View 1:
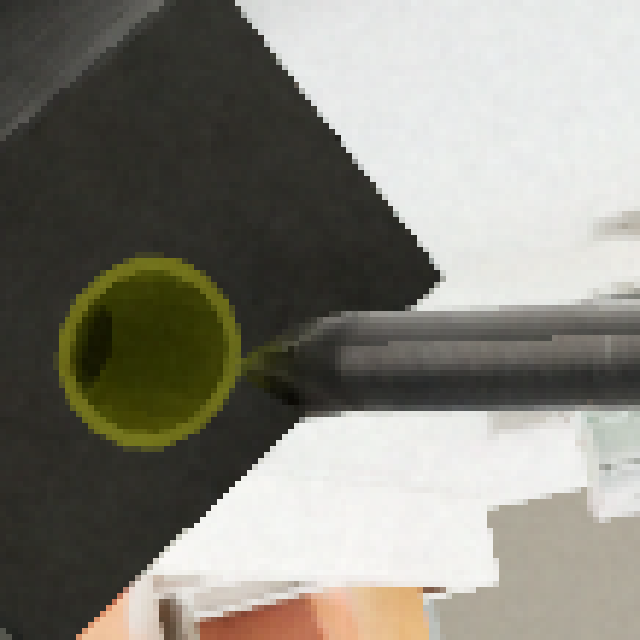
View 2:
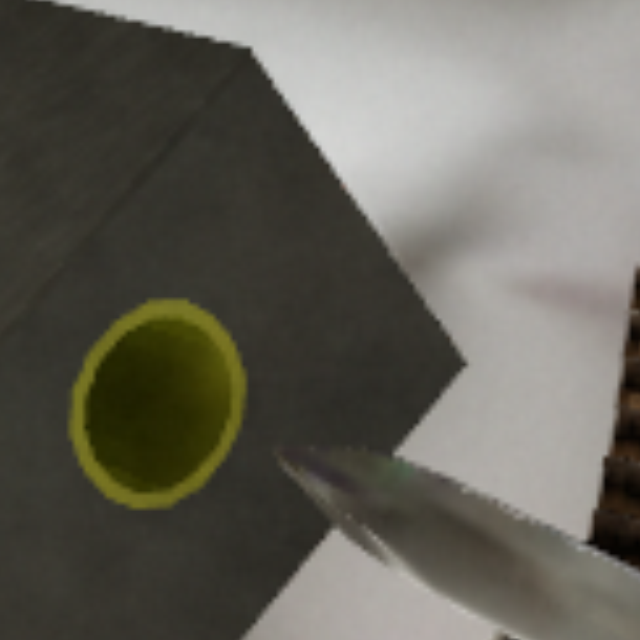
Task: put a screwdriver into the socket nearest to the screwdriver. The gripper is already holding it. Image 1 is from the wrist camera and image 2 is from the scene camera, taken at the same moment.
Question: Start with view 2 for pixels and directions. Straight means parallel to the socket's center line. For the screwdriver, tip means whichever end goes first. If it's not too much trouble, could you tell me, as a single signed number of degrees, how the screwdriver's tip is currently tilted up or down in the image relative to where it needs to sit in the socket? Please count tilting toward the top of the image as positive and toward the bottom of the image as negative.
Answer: +4°
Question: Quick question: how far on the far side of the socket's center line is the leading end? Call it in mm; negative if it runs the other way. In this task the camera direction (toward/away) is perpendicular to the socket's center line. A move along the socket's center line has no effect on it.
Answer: 0
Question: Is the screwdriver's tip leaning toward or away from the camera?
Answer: It's leaning toward the camera.
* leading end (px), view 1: [240, 366]
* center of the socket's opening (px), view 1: [150, 352]
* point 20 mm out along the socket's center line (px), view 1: [326, 379]
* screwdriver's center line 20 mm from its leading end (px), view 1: [421, 361]
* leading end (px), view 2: [279, 451]
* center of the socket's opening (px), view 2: [159, 405]
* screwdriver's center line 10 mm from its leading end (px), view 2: [405, 516]
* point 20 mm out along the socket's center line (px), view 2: [395, 498]
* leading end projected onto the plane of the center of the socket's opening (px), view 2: [160, 404]
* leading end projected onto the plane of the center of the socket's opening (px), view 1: [150, 353]
